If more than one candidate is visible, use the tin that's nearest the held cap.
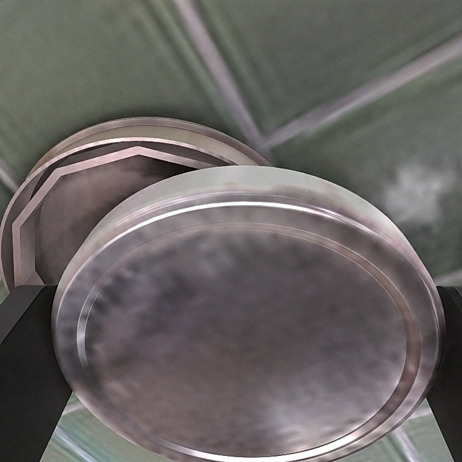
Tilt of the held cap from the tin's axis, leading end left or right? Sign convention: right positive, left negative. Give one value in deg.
1

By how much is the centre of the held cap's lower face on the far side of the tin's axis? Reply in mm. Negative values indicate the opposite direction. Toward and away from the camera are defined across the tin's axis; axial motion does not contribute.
0.2

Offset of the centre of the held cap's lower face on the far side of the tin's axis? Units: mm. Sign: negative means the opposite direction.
0.2
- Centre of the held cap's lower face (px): (244, 330)
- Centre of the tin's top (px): (157, 289)
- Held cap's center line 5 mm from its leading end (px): (243, 350)
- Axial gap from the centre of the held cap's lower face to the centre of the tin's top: 7.8 mm
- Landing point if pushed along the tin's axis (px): (244, 303)
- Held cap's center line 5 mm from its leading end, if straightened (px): (244, 350)
